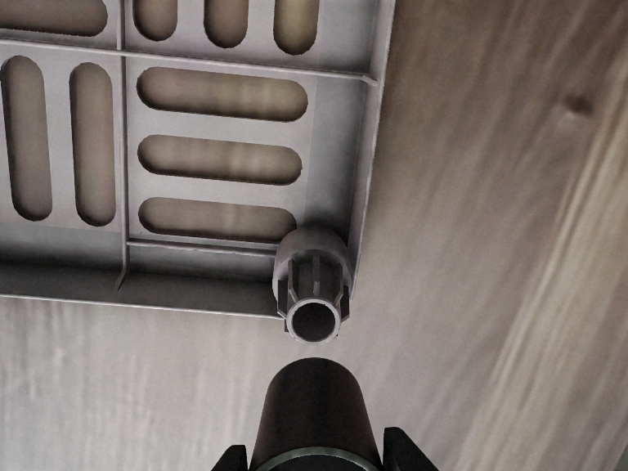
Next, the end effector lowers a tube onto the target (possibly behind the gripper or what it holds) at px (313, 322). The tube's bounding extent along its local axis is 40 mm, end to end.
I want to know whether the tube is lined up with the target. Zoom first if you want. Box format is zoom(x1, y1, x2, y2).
zoom(210, 181, 500, 471)
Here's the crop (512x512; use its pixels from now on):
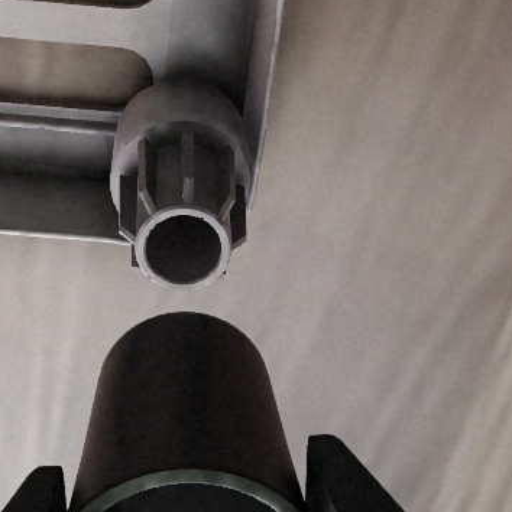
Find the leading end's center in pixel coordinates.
(183, 385)
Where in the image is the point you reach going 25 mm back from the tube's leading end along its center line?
(186, 502)
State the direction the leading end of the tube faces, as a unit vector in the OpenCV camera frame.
[-0.01, -0.22, 0.98]
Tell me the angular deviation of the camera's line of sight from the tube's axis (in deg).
29.1°
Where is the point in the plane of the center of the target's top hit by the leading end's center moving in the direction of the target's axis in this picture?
(181, 308)
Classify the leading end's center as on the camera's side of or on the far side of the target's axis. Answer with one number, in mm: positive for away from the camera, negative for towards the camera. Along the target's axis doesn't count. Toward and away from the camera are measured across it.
10
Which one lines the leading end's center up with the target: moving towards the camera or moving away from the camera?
towards
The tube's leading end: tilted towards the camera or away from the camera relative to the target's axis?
away
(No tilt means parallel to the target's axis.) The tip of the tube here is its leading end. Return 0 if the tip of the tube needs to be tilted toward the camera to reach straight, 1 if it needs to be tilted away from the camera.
0
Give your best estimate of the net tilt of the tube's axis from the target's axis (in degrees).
8.0°
